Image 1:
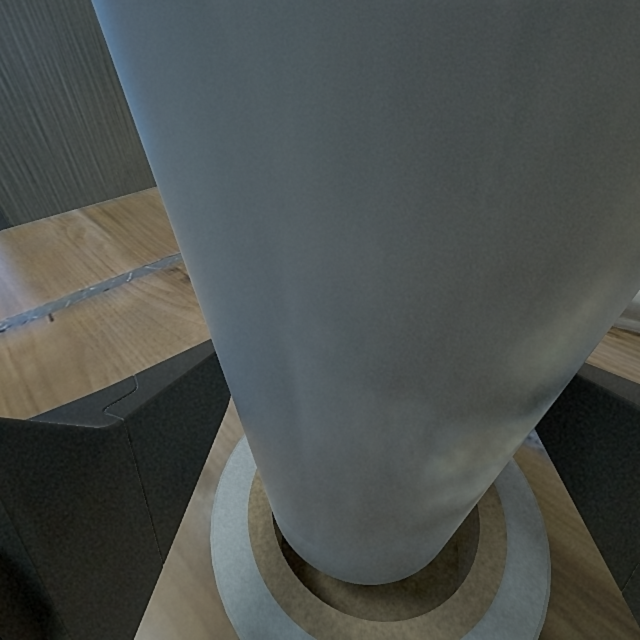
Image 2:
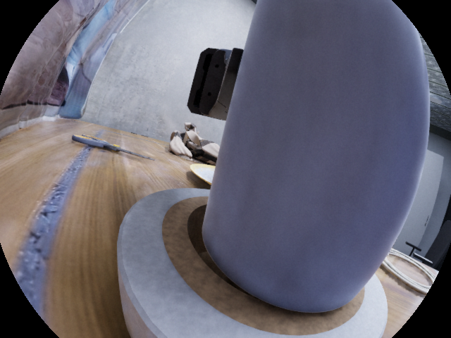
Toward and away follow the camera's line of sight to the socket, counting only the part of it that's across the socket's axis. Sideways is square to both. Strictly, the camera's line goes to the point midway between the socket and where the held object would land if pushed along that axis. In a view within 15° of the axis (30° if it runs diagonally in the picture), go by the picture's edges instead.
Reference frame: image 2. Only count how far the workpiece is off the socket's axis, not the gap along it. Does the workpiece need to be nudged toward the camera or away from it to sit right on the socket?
Away from it

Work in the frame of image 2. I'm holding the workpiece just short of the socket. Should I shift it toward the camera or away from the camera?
I should shift it away from the camera.

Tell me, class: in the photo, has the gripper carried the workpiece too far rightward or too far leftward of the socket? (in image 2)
It has carried it too far rightward.

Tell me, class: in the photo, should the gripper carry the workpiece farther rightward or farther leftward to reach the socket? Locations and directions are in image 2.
It should carry it farther leftward.
